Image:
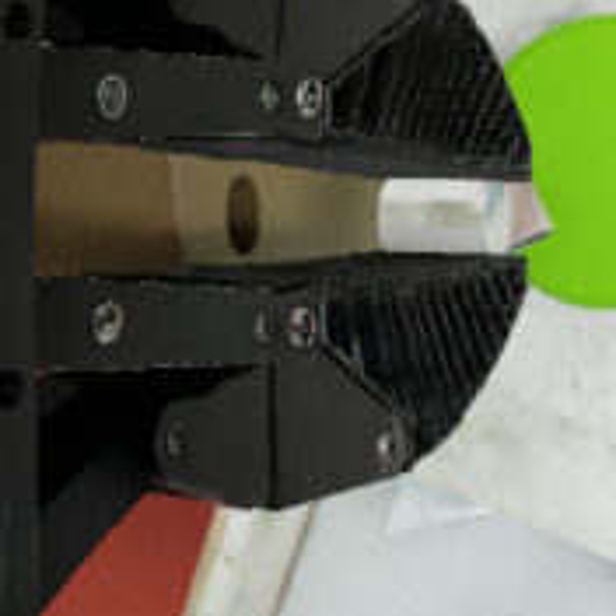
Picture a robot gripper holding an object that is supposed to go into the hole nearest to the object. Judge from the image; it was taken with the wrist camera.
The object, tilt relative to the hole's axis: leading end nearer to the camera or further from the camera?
Further

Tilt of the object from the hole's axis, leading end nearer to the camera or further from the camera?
Further

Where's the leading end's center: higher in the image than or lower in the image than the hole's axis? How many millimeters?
Lower, 1 mm

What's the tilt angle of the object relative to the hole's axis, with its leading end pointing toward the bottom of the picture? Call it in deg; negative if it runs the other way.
-2

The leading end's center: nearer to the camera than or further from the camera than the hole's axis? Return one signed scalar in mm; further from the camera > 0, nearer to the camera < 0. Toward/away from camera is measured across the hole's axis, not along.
2

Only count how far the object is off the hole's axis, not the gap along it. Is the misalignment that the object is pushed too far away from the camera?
Yes

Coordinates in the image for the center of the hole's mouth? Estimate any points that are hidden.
(243, 215)

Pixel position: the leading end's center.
(392, 215)

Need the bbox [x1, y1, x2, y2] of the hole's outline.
[225, 174, 260, 256]

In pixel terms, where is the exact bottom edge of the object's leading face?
(392, 255)

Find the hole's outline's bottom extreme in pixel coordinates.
(244, 256)

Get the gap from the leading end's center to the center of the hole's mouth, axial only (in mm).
26 mm

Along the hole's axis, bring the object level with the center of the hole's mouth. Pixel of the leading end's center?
(249, 219)
